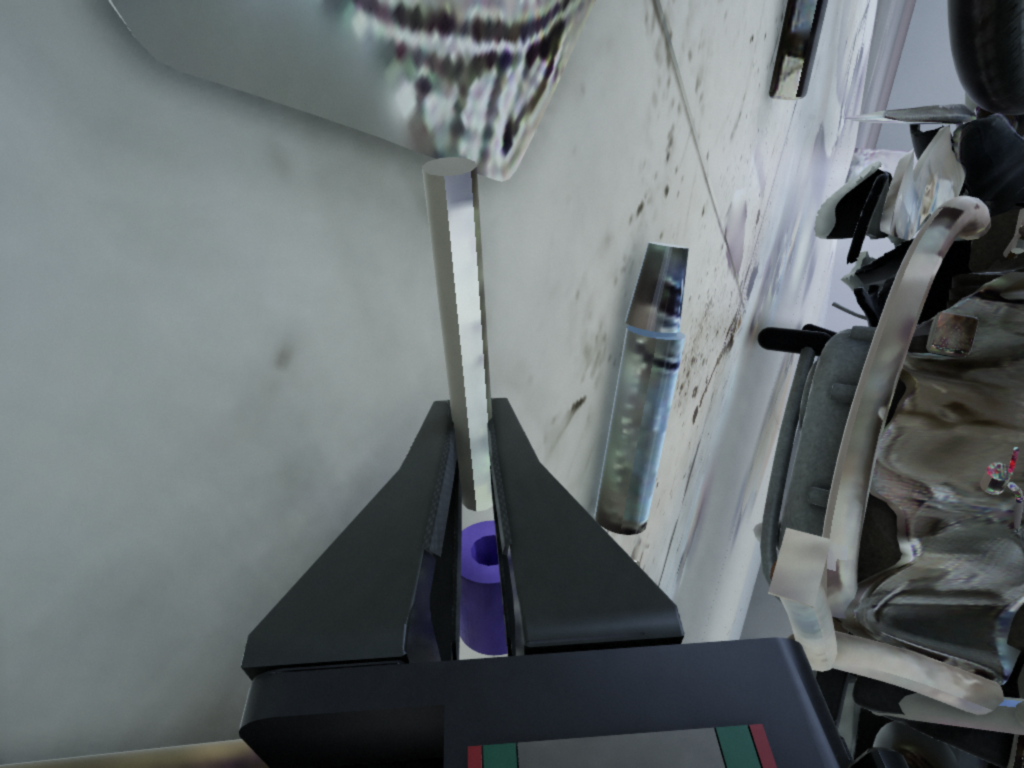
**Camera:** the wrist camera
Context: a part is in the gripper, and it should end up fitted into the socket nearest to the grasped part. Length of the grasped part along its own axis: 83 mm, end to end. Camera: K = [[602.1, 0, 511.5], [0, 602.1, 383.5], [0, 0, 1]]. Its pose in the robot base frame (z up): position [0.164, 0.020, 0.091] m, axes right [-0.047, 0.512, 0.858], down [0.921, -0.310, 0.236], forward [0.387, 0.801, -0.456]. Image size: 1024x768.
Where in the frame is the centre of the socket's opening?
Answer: (491, 550)
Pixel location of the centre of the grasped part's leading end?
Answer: (479, 497)
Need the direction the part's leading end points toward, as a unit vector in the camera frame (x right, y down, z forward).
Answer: [0.03, 0.78, 0.63]
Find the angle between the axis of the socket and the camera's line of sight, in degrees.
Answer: 44.0 degrees
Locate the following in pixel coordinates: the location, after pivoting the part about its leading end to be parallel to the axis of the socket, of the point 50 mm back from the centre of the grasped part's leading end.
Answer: (464, 316)
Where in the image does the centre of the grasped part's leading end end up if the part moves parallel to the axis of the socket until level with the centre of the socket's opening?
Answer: (482, 543)
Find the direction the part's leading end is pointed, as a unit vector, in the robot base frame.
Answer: [0.96, 0.27, -0.08]
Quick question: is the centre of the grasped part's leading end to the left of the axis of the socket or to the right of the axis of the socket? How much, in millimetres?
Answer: Left, 2.0 mm
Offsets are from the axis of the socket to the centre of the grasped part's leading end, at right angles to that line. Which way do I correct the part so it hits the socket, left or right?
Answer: right
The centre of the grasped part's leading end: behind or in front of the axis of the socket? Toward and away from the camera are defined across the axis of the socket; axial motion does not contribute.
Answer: Behind
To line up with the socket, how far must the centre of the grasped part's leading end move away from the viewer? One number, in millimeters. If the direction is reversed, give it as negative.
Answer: -2.5
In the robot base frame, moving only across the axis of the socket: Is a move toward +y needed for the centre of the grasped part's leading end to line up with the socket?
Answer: No
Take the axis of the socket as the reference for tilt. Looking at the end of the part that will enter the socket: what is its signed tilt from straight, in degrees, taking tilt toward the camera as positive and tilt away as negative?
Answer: -8.2°
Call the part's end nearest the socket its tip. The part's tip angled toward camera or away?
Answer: away
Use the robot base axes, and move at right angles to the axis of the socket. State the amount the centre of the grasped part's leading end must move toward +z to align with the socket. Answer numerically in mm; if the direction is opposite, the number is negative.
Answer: 3.1
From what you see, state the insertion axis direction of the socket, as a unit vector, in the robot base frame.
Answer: [0.99, 0.16, 0.00]
